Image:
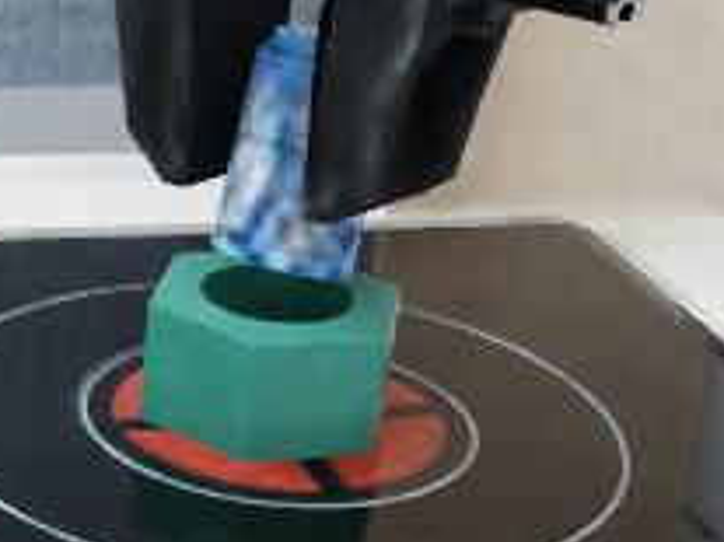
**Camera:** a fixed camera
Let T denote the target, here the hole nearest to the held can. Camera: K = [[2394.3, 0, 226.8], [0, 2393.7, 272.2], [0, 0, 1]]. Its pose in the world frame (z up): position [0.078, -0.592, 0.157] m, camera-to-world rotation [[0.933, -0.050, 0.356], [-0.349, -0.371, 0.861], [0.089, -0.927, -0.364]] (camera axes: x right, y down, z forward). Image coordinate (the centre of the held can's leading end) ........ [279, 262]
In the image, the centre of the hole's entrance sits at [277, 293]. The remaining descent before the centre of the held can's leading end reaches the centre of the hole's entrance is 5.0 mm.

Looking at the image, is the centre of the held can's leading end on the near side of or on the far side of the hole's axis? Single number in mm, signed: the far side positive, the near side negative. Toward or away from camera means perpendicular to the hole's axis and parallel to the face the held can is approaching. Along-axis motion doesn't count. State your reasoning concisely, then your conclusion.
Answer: Lower end at [279, 262], hole at [277, 293]
Gap along the axis ≈ 5.0 mm
Pushed straight in, it lands at [276, 293]
Its miss has a component of 0.1 px to the near side
Scale that way ≈ 2.45 px/mm
Offset = 0.1 / 2.45 = 0.0 mm
=> 0.0
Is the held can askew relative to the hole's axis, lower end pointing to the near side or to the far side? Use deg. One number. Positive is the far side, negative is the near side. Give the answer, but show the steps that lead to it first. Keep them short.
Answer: If it were straight, the held can would be seen about 69° from end-on
It's seen about 83° from end-on
Its tail end leans 83 - 69 = 14° to the far side, so its lower end points to the near side
=> -14
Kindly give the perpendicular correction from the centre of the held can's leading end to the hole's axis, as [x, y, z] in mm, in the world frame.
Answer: [0.2, 0.0, 0.0]
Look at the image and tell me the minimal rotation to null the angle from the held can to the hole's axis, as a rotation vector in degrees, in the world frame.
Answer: [9, -13, 0]
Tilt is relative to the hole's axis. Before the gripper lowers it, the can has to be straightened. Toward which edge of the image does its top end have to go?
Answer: Left
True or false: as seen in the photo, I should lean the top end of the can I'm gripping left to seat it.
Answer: True
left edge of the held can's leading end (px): [209, 245]
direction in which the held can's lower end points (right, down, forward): [-0.24, 0.96, 0.14]
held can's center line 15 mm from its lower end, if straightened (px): [289, 168]
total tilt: 16 deg
